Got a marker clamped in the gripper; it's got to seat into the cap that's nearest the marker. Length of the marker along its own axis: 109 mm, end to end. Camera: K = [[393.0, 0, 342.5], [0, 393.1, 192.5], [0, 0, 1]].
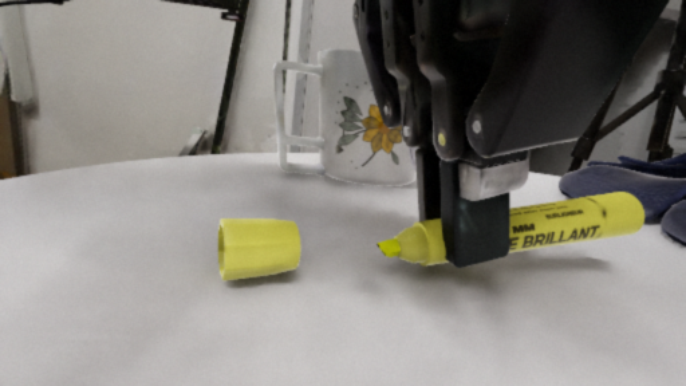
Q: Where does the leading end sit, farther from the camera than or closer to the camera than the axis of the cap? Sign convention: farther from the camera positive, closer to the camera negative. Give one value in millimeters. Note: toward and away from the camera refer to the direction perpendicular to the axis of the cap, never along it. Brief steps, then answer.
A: Leading end at (378, 248), cap at (293, 244)
Gap along the axis ≈ 29.1 mm
Pushed straight in, it lands at (299, 254)
Its miss has a component of 5.3 px closer to the camera
Scale that way ≈ 0.92 px/mm
Offset = 5.3 / 0.92 = 5.8 mm
Answer: -5.8

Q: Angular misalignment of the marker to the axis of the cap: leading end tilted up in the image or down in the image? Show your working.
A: Leading end at (378, 248)
50 mm back along its center line: (501, 230)
If it were straight, that would be at (486, 240)
The difference has a component of 9.4 px up in the image
At about 2.57 px/mm, that's 9.4 / 2.57 = 3.7 mm
Its tail end leans asin(3.7 / 50) = 4° that way, so its leading end points down in the image
Answer: Down

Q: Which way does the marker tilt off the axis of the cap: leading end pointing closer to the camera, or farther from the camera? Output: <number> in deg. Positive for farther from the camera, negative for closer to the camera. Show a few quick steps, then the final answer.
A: Leading end at (378, 248)
50 mm back along its center line: (501, 230)
If it were straight, that would be at (486, 240)
The difference has a component of 18.2 px closer to the camera
At about 1.92 px/mm, that's 18.2 / 1.92 = 9.5 mm
Its tail end leans asin(9.5 / 50) = 11° that way, so its leading end points farther from the camera
Answer: 11

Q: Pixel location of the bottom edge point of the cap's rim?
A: (294, 267)

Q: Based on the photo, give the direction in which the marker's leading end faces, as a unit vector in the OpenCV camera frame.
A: [-0.96, 0.11, -0.24]
